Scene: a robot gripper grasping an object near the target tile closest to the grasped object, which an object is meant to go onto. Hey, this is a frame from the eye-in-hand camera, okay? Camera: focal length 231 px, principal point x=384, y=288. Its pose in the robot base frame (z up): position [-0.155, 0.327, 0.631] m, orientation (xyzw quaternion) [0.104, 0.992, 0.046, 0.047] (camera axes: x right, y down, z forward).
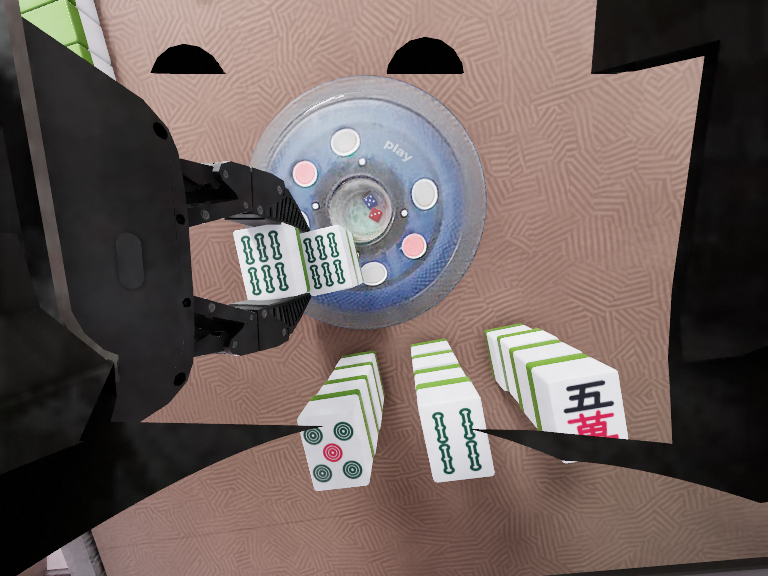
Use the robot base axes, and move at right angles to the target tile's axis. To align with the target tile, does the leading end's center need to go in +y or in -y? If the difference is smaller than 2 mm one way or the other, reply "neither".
+y
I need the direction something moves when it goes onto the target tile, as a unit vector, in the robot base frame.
[0.00, 0.00, -1.00]
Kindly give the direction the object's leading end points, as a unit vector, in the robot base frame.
[0.02, 0.00, -1.00]
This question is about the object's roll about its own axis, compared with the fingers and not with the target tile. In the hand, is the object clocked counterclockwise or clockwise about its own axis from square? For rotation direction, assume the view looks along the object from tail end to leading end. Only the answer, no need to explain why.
counterclockwise
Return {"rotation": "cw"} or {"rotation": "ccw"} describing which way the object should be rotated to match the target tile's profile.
{"rotation": "ccw"}
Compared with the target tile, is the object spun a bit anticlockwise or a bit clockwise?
clockwise
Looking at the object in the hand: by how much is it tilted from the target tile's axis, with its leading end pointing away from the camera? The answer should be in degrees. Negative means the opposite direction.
1
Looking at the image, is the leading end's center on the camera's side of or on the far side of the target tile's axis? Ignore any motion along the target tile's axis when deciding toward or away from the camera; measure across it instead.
far side
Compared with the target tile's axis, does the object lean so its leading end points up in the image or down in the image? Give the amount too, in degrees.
0°
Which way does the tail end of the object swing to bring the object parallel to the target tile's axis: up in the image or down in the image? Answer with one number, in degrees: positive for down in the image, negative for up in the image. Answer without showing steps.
0
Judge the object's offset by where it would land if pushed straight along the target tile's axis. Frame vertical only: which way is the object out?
Toward the bottom
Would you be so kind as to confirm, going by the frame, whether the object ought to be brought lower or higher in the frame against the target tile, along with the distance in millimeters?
Higher, 2.6 mm
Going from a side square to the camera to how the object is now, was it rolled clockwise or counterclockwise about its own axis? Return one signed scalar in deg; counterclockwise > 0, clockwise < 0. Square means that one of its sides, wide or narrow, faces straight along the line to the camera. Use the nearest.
10
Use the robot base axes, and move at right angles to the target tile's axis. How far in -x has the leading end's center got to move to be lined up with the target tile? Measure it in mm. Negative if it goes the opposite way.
31.2
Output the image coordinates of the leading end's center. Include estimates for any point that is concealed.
x=283, y=263
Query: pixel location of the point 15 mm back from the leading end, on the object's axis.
x=272, y=263
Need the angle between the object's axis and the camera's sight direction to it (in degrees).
27
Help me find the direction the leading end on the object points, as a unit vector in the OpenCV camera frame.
[0.06, -0.10, 0.99]
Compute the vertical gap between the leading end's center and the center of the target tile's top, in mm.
3.0
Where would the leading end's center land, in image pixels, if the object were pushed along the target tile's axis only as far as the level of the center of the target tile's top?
x=285, y=263
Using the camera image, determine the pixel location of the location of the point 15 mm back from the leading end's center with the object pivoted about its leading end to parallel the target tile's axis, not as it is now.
x=272, y=263
